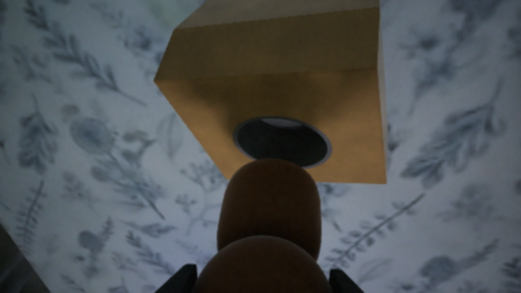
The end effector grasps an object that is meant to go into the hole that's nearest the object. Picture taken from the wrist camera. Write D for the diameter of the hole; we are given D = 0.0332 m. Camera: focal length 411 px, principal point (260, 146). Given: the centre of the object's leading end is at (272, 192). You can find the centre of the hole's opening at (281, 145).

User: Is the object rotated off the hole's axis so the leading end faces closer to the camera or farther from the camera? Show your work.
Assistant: If it were straight, the object would be seen about 66° from end-on
It's seen about 38° from end-on
Its rear end leans 66 - 38 = 28° closer to the camera, so its leading end points farther from the camera
So: Farther

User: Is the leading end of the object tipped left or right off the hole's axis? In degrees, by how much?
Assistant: 3° left

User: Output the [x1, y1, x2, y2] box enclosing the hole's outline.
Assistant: [237, 118, 327, 167]

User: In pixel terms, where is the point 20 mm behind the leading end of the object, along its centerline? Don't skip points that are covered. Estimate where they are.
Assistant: (269, 234)

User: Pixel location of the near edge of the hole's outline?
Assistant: (286, 120)

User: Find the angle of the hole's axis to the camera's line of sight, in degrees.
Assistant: 59

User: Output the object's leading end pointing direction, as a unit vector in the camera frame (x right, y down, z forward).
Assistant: [0.08, -0.53, 0.85]

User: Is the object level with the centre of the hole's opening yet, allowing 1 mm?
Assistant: No

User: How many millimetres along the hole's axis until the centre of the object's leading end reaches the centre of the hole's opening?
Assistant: 19.4 mm

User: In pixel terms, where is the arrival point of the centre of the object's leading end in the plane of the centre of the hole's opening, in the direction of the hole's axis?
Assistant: (281, 145)
